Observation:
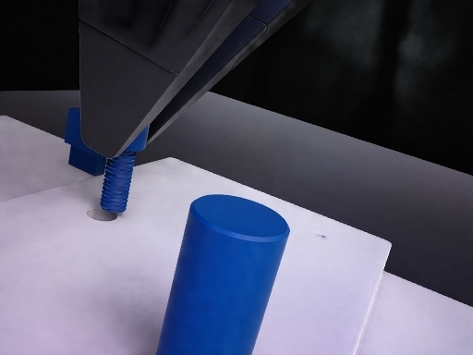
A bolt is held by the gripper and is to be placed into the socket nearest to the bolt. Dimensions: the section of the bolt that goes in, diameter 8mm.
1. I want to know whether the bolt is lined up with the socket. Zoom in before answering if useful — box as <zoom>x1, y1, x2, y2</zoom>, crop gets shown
<zoom>50, 150, 150, 250</zoom>
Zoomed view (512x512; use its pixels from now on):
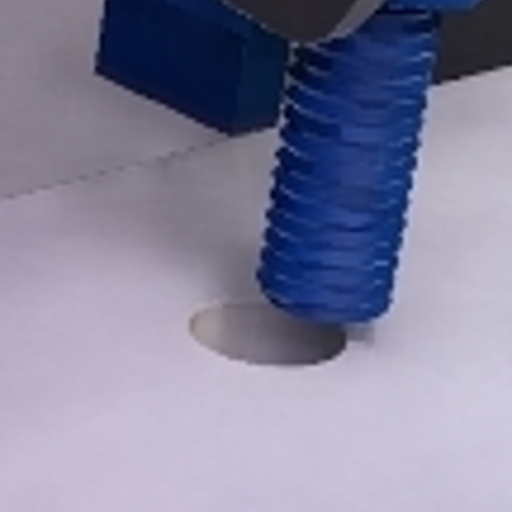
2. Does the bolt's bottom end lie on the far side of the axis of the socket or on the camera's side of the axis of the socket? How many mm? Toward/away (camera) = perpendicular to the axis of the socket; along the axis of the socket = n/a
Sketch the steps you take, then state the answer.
Leading end at (323, 293), socket at (268, 330)
Gap along the axis ≈ 2.6 mm
Pushed straight in, it lands at (316, 333)
Its miss has a component of 4.6 px away from the camera
Scale that way ≈ 7.05 px/mm
Offset = 4.6 / 7.05 = 0.7 mm
Answer: Far side, 0.7 mm
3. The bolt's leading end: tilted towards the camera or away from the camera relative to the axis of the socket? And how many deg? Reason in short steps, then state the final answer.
If it were straight, the bolt would be seen about 66° from end-on
It's seen about 66° from end-on
Its top leans 66 - 66 = 0°
Answer: 0 degrees
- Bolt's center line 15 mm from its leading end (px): (363, 61)
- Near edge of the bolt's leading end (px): (319, 322)
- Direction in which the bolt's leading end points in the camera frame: [-0.24, 0.92, 0.31]
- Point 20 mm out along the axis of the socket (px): (321, 17)
